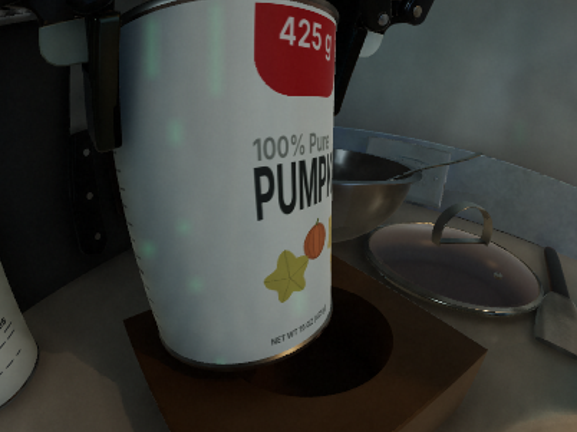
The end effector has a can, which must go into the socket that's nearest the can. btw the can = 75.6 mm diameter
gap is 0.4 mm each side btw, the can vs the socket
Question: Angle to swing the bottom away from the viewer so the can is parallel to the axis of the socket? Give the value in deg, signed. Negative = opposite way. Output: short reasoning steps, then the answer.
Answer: If it were straight, the can would be seen about 55° from end-on
It's seen about 57° from end-on
Its top leans 57 - 55 = 2° away from the viewer, so its bottom points toward the viewer
So: +2

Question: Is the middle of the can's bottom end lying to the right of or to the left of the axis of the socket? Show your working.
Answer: Bottom at [244, 308], socket at [305, 328]
Gap along the axis ≈ 7.4 mm
Pushed straight in, it lands at [245, 322]
Its miss has a component of 60.2 px to the left
Scale that way ≈ 2.29 px/mm
Offset = 60.2 / 2.29 = 26.3 mm
So: left

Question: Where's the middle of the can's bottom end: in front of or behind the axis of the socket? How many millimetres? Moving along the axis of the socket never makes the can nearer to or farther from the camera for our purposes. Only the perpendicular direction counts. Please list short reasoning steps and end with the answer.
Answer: Bottom at [244, 308], socket at [305, 328]
Gap along the axis ≈ 7.4 mm
Pushed straight in, it lands at [245, 322]
Its miss has a component of 7.6 px away from the viewer
Scale that way ≈ 1.42 px/mm
Offset = 7.6 / 1.42 = 5.4 mm
So: 5.4 mm behind

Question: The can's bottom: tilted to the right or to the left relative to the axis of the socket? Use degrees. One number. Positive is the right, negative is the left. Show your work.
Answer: Bottom at [244, 308]
50 mm back along its center line: [227, 193]
If it were straight, that would be at [237, 193]
The difference has a component of 9.9 px to the left
At about 2.76 px/mm, that's 9.9 / 2.76 = 3.6 mm
Its top leans asin(3.6 / 50) = 4° that way, so its bottom points to the right
So: +4

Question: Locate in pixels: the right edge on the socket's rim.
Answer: [389, 325]

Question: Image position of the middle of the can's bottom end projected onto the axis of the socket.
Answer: [306, 314]
